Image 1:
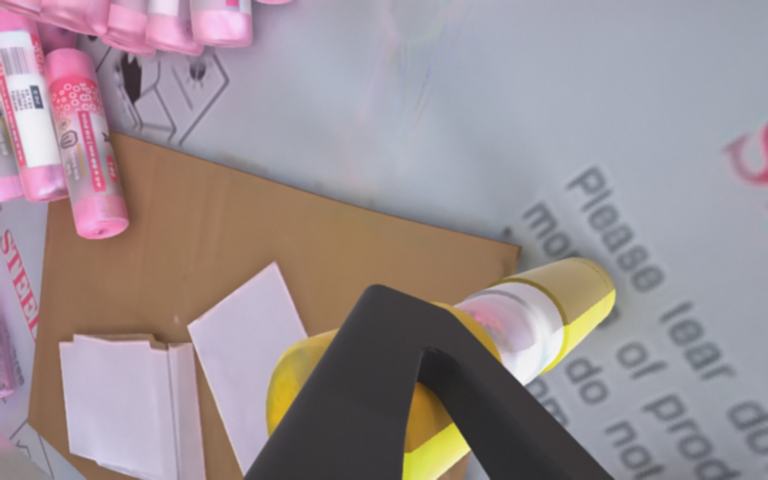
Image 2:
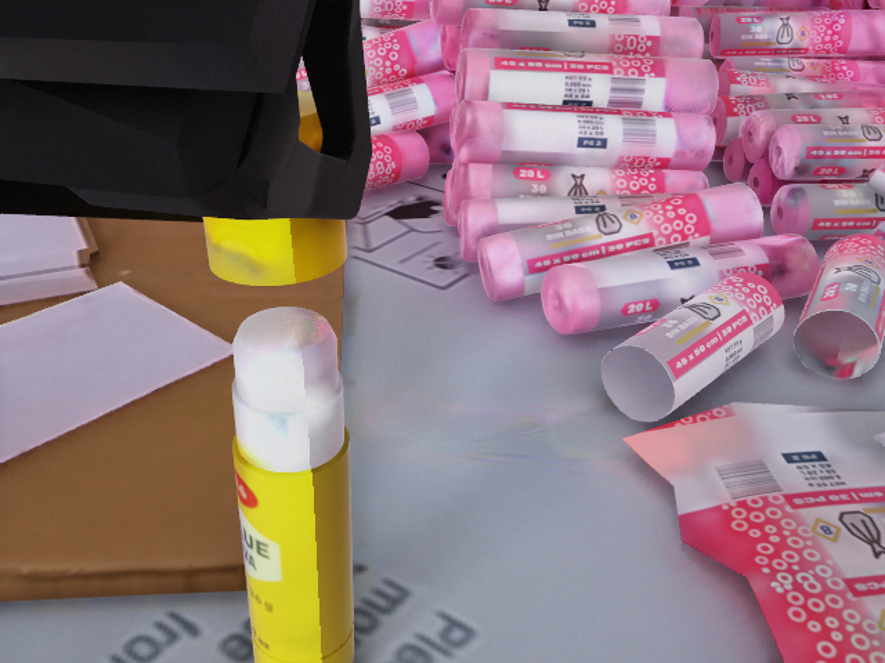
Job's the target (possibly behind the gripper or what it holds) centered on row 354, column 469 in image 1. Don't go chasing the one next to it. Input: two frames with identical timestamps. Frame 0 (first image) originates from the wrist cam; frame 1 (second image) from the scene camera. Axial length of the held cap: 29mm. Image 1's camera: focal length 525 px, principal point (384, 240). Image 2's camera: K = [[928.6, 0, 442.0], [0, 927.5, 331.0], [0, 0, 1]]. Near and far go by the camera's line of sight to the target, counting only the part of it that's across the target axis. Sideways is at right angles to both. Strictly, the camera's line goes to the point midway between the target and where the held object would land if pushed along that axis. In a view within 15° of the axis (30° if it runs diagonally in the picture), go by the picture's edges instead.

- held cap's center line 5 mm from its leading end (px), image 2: (276, 233)
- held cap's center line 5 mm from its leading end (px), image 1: (422, 382)
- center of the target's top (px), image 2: (283, 322)
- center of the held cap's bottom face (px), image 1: (437, 374)

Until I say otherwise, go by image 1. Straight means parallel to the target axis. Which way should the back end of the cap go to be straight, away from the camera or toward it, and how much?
Toward the camera, 4 degrees.

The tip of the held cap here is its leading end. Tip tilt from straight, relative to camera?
4° toward the camera.
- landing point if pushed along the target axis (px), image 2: (283, 322)
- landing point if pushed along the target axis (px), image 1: (469, 355)
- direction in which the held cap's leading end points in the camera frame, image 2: [0.02, 0.89, 0.46]
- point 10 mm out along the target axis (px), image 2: (281, 276)
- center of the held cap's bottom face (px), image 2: (279, 257)

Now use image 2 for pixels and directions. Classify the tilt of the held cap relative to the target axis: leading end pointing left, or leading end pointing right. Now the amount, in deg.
right, 2°

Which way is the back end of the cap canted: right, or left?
It's canted left.
